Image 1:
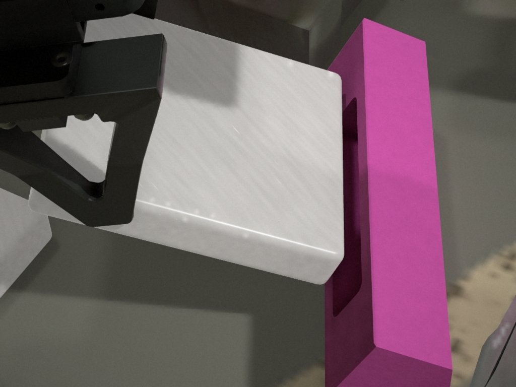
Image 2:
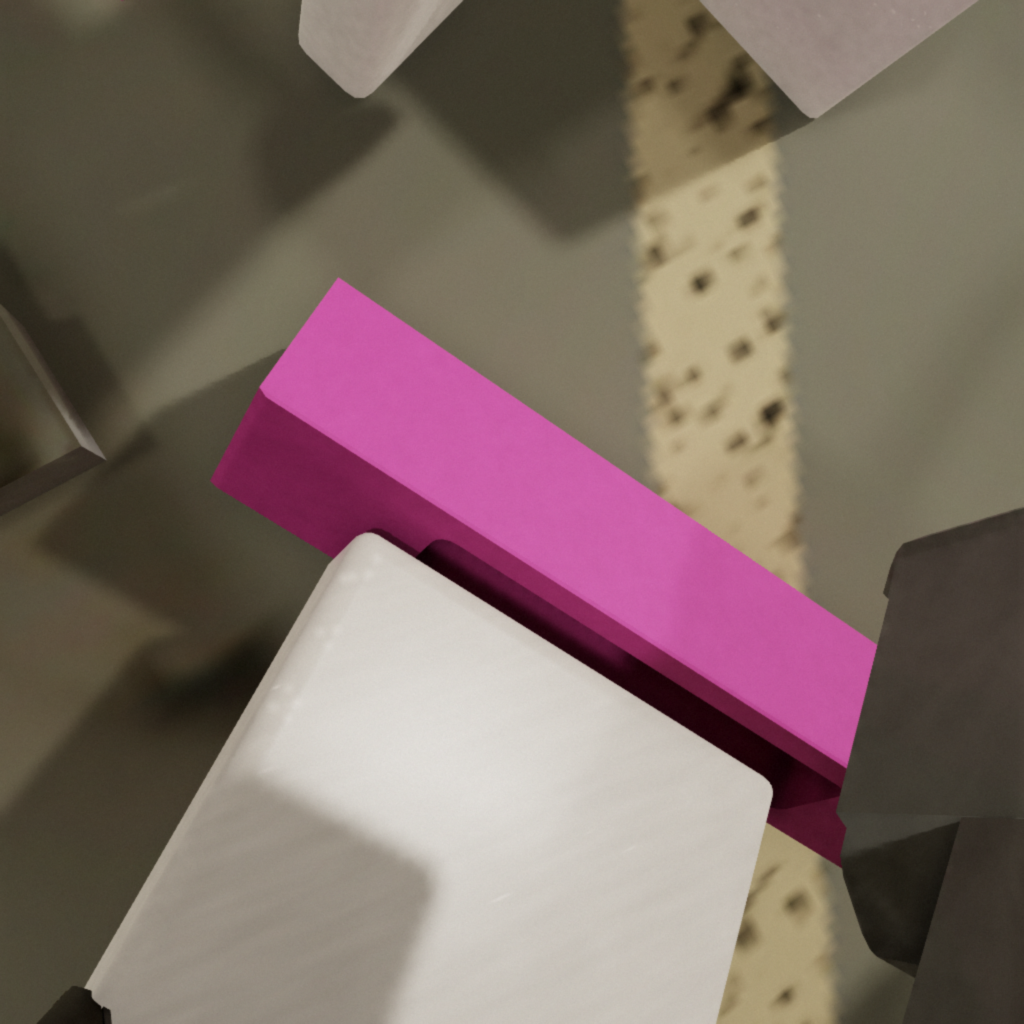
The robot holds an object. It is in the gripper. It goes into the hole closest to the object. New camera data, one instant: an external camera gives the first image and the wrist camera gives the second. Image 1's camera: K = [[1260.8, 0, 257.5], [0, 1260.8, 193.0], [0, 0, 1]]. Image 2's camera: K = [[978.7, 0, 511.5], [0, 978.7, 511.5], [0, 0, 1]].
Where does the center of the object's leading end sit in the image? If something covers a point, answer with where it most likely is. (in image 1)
[334, 175]
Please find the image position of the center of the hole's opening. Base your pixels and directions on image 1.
[345, 201]
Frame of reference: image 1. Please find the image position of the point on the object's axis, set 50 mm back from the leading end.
[195, 136]
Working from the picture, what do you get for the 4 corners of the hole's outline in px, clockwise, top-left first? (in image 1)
[356, 93], [362, 288], [332, 320], [330, 127]
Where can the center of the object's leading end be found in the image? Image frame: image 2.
[560, 670]
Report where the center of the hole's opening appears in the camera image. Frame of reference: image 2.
[624, 686]
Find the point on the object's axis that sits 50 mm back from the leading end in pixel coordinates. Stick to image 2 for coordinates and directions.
[440, 971]
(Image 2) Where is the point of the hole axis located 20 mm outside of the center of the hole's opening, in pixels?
[591, 792]
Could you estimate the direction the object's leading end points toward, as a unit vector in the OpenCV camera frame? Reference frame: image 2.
[0.37, -0.78, 0.51]
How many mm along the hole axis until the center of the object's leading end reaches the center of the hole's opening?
3.0 mm
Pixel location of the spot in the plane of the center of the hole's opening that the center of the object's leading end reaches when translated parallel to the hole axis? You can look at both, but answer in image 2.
[565, 655]
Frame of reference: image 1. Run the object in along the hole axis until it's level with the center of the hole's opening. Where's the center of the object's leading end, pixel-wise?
[342, 178]
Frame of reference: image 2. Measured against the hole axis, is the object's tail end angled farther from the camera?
Yes
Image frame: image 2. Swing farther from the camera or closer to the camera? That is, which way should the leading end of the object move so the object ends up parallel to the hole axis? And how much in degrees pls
Farther, 4°
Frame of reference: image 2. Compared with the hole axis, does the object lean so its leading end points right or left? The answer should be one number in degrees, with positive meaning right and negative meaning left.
2
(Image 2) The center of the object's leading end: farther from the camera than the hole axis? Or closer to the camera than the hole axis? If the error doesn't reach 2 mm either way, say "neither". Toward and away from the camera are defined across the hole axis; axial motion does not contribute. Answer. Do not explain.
Closer
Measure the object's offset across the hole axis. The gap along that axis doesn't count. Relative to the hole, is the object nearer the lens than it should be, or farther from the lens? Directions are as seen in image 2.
Nearer
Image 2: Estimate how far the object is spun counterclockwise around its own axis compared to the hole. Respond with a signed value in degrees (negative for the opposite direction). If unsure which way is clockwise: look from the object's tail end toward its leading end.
-1
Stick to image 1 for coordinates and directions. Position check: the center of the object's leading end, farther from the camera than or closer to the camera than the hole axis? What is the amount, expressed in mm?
Farther, 9.2 mm
